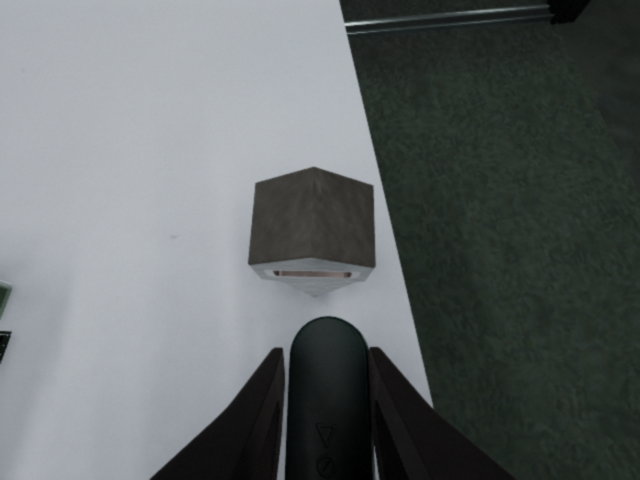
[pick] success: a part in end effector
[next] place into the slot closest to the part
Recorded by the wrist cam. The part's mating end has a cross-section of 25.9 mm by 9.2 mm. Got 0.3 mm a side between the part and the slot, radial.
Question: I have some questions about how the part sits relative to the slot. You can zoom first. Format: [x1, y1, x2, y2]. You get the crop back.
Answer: [210, 190, 500, 480]
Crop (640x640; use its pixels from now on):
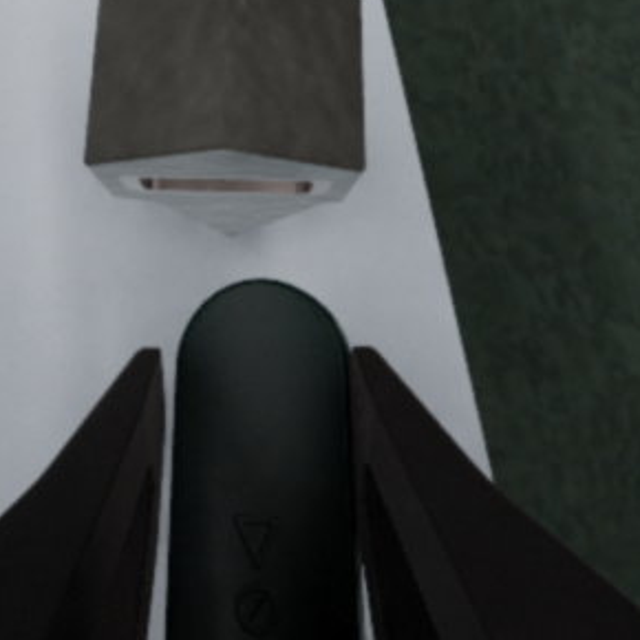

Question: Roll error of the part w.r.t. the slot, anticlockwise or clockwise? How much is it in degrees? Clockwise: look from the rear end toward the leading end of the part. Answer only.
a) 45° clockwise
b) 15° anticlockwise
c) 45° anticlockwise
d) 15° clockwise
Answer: b

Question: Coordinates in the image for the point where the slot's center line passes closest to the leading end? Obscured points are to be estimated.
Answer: (223, 277)

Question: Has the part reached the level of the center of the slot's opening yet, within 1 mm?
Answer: no

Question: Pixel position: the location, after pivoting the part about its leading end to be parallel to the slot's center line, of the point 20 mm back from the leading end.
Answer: (262, 419)

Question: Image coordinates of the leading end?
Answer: (264, 281)

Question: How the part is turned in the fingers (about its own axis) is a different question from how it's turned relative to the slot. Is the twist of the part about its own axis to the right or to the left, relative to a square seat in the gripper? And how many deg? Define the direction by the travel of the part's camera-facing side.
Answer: left, 15°

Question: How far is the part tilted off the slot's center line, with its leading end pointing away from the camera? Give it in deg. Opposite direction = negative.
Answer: 2

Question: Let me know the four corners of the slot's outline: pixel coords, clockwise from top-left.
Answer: (136, 176), (314, 181), (309, 194), (144, 190)

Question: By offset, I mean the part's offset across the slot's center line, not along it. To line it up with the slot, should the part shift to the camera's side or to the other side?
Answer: the camera's side

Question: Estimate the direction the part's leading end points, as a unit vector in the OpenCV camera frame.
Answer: [0.01, -0.94, 0.33]

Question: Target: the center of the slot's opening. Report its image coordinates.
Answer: (226, 185)

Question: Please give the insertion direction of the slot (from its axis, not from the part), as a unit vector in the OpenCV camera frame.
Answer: [0.02, -0.95, 0.30]

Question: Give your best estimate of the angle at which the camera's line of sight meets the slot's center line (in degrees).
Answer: 78°

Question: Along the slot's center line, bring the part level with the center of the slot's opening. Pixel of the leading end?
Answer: (266, 193)
